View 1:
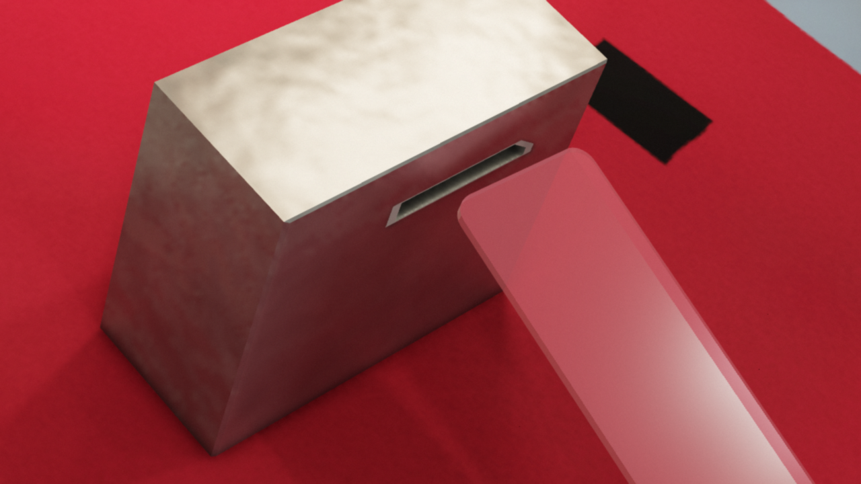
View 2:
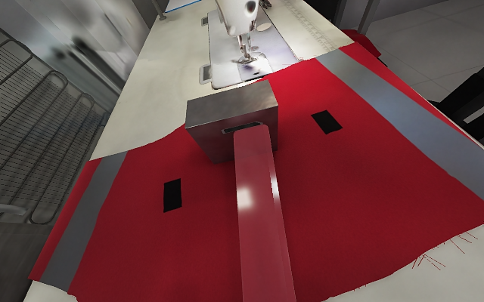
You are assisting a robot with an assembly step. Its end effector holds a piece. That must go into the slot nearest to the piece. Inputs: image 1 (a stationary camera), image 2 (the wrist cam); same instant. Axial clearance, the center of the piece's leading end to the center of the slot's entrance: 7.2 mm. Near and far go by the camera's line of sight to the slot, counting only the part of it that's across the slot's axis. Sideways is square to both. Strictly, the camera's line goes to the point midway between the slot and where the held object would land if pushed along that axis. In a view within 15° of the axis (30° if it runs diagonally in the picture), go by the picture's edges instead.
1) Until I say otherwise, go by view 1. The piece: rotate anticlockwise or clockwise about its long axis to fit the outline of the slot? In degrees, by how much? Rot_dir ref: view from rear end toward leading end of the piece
Clockwise, 9 degrees

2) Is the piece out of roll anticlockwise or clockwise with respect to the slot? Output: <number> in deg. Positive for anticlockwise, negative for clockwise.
9

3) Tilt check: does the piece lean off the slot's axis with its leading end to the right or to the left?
Right

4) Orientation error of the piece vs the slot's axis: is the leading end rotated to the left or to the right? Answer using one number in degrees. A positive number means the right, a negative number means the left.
11

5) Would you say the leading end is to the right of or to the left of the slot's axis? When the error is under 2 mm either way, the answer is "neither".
Right

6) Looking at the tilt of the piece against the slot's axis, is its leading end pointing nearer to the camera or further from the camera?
Nearer

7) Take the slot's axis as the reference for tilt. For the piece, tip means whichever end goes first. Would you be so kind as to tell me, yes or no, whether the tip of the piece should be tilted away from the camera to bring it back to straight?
Yes
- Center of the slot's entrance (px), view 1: (464, 178)
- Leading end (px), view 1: (518, 173)
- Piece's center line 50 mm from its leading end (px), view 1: (649, 370)
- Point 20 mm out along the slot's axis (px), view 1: (527, 242)
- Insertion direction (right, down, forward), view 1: [-0.65, -0.67, 0.35]
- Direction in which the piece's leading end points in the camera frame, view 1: [-0.52, -0.81, 0.28]
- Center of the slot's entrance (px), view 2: (242, 127)
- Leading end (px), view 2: (250, 128)
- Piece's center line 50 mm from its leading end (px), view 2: (255, 178)
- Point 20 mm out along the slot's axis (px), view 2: (245, 142)
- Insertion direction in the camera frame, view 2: [-0.14, -0.83, 0.54]
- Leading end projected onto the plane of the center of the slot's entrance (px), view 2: (248, 122)
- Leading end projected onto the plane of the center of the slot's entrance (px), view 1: (495, 151)
